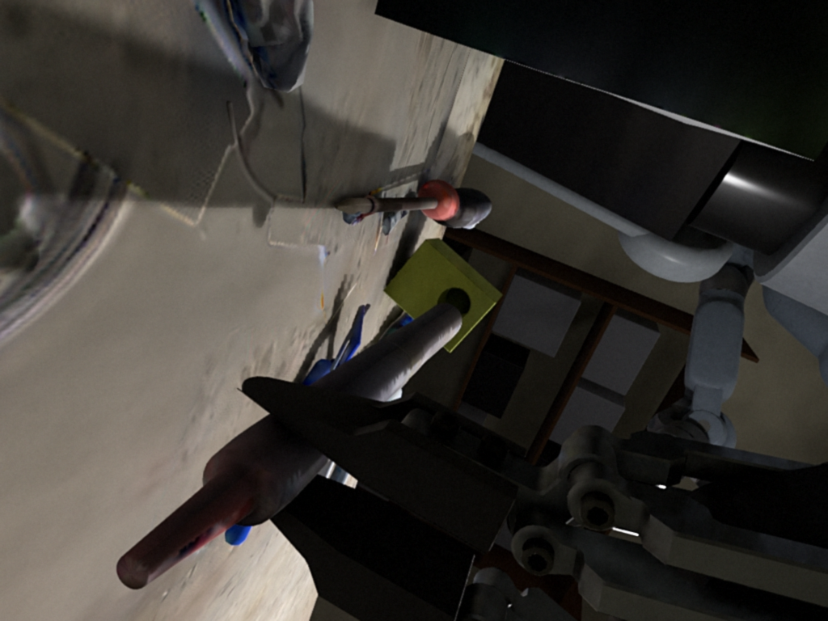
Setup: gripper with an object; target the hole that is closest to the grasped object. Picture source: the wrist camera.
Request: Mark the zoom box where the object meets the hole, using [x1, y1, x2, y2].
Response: [400, 250, 530, 380]
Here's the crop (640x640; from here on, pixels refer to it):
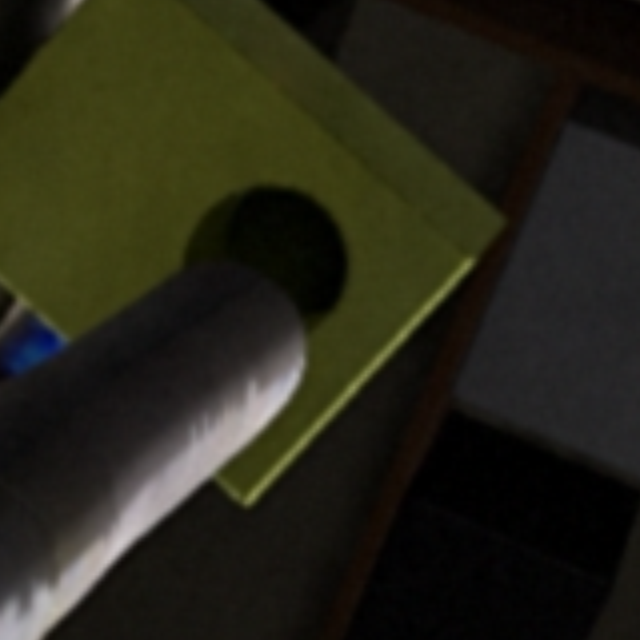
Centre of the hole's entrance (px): [263, 266]
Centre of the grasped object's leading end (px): [217, 346]
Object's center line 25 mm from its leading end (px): [155, 397]
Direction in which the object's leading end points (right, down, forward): [0.28, -0.17, 0.95]
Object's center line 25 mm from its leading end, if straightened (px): [158, 393]
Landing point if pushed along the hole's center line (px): [303, 277]

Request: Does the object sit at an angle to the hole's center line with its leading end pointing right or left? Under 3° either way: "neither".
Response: neither

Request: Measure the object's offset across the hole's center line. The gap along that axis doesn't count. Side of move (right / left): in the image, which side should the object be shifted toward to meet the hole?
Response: Left
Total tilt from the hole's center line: 0.9°
